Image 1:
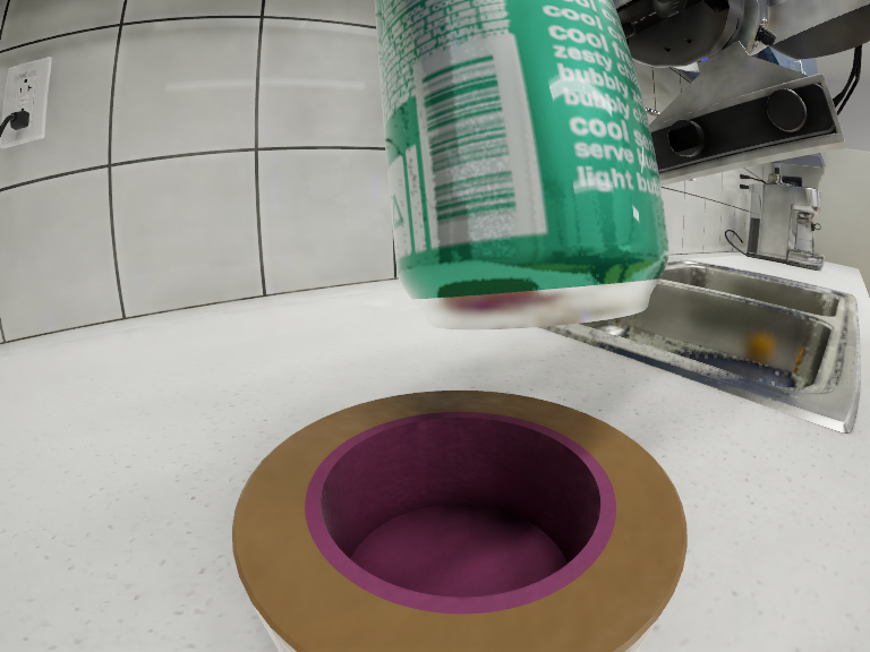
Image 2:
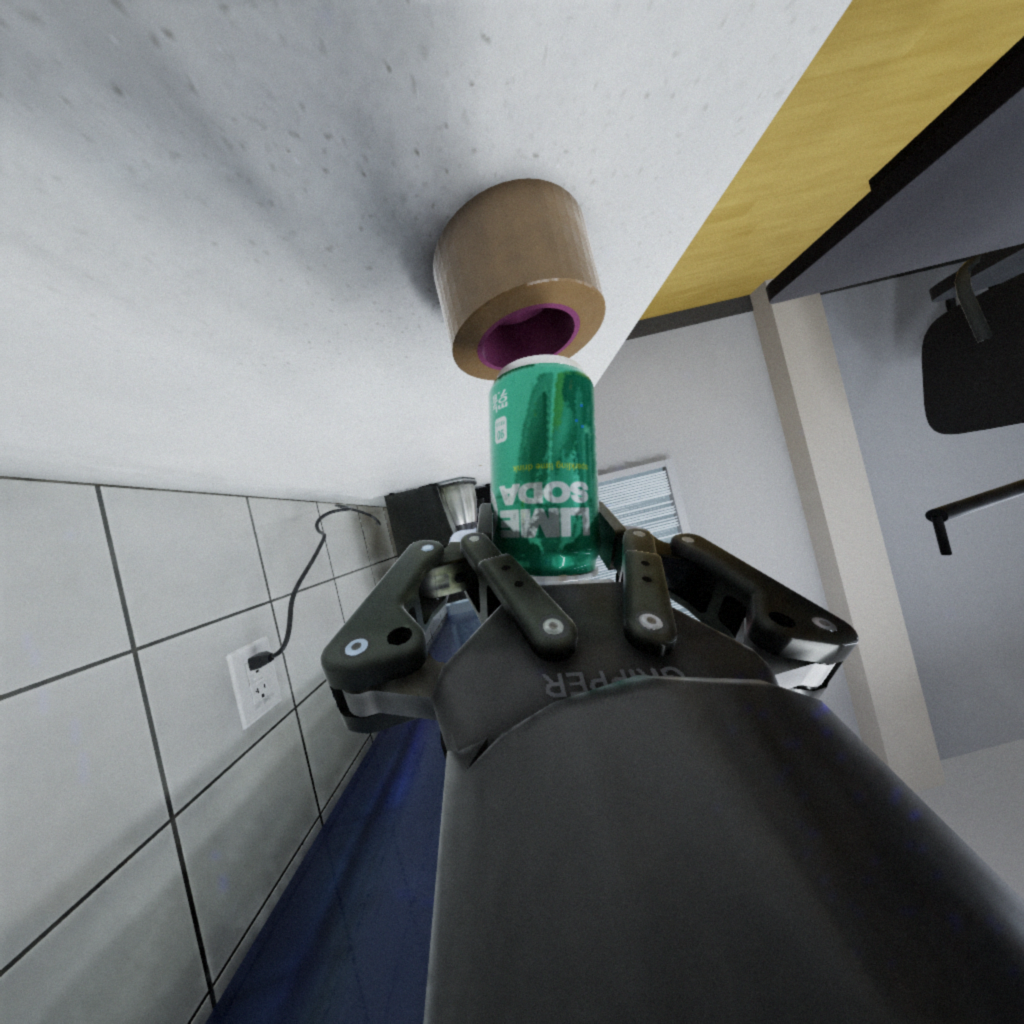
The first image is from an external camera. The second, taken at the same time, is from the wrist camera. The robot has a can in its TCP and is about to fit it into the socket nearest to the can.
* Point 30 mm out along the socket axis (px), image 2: (539, 388)
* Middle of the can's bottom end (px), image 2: (539, 378)
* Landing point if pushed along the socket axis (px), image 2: (525, 320)
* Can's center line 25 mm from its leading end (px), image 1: (525, 198)
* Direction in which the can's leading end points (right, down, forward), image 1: [0.10, 0.99, 0.10]
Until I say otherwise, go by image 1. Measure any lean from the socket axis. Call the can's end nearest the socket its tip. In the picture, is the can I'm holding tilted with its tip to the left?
No
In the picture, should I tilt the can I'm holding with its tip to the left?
Yes
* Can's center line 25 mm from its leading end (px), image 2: (541, 423)
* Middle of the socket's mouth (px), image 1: (461, 484)
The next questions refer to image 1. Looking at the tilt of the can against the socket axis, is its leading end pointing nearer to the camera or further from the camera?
Nearer
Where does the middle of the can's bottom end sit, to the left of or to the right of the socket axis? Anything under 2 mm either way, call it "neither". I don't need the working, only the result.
Right
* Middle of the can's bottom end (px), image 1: (537, 314)
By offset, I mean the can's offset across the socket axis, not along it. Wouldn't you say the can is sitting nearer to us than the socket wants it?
No
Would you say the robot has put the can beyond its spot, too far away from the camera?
Yes
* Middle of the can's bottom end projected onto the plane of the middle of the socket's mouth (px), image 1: (527, 445)
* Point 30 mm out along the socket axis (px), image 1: (463, 350)
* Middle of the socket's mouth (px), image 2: (528, 342)
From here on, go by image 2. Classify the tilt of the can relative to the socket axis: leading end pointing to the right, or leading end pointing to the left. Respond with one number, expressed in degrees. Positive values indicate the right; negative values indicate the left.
11.3
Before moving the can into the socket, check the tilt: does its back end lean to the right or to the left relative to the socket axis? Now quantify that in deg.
11.3° left
